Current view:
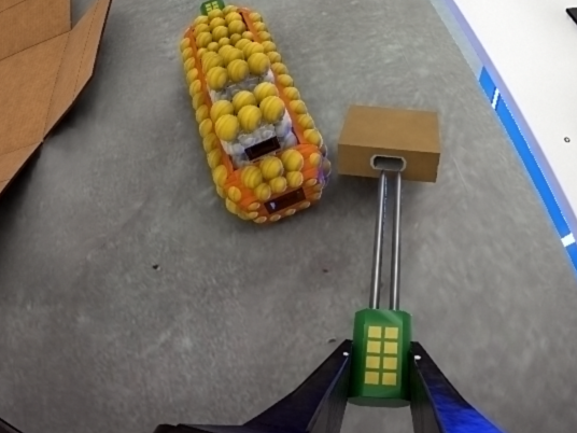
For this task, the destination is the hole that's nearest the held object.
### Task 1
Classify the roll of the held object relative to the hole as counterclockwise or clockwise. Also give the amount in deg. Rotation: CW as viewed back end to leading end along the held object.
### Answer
counterclockwise, 1°
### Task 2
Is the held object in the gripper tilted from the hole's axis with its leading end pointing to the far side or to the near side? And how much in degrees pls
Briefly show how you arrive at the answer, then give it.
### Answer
Leading end at (390, 170)
50 mm back along its center line: (387, 251)
If it were straight, that would be at (383, 237)
The difference has a component of 13.9 px to the far side
At about 1.62 px/mm, that's 13.9 / 1.62 = 8.6 mm
Its back end leans asin(8.6 / 50) = 10° that way, so its leading end points to the near side
Answer: near side, 10°
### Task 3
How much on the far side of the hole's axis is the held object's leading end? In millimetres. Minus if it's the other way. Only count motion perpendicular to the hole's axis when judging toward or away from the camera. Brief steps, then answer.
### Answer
Leading end at (390, 170), hole at (388, 163)
Gap along the axis ≈ 1.3 mm
Pushed straight in, it lands at (391, 169)
Its miss has a component of 6.0 px to the far side
Scale that way ≈ 1.59 px/mm
Offset = 6.0 / 1.59 = 3.8 mm
Answer: 3.8
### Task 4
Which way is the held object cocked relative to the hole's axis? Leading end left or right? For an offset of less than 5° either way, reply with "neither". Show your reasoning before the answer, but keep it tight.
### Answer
Leading end at (390, 170)
50 mm back along its center line: (387, 251)
If it were straight, that would be at (383, 237)
The difference has a component of 5.1 px right
At about 2.33 px/mm, that's 5.1 / 2.33 = 2.2 mm
Its back end leans asin(2.2 / 50) = 3° that way, so its leading end points left
Answer: neither
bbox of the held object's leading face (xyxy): [381, 168, 400, 172]
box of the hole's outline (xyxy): [373, 156, 403, 170]
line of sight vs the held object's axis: 45°
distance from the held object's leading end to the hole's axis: 4.2 mm
